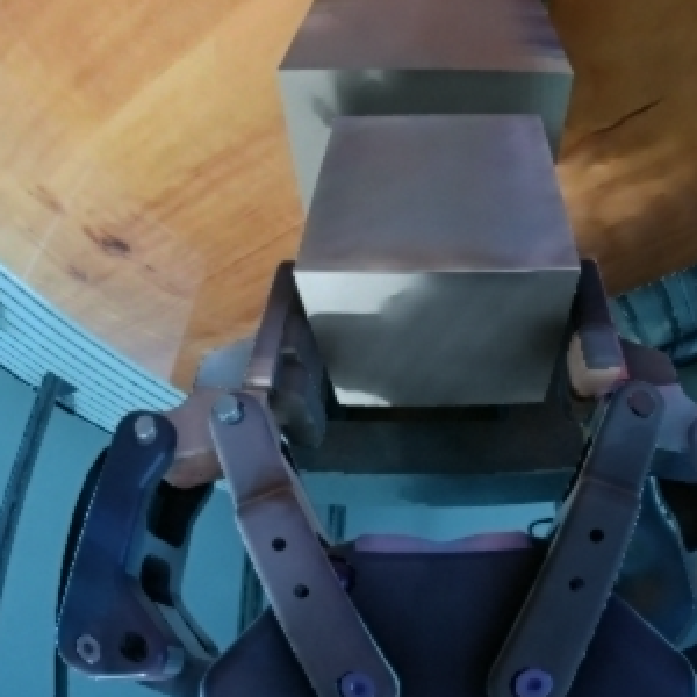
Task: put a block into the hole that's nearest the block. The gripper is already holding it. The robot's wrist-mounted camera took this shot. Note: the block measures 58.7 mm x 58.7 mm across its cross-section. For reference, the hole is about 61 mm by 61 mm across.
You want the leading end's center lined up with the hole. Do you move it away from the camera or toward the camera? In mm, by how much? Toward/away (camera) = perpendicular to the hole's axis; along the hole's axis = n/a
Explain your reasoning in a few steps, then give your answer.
Leading end at (440, 323), hole at (417, 343)
Gap along the axis ≈ 22.5 mm
Pushed straight in, it lands at (441, 358)
Its miss has a component of 16.5 px toward the camera
Scale that way ≈ 2.4 px/mm
Offset = 16.5 / 2.4 = 6.9 mm
Final answer: Away, 6.9 mm
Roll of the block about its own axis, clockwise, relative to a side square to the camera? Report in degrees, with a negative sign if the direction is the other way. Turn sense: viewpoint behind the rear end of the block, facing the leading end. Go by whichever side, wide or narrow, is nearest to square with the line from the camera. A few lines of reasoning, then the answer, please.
Across its leading end, its midline runs from (348, 323) to (532, 321)
Square to the camera, that would run from (348, 324) to (532, 319)
So it's rolled about 1° clockwise
Final answer: +1
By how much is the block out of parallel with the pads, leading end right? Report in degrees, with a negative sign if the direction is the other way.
0
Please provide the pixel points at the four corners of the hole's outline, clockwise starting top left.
(342, 277), (496, 276), (509, 419), (324, 419)
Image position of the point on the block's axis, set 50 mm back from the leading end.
(437, 206)
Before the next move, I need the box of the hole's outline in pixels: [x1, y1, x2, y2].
[324, 276, 509, 419]
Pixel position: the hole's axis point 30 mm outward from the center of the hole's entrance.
(412, 293)
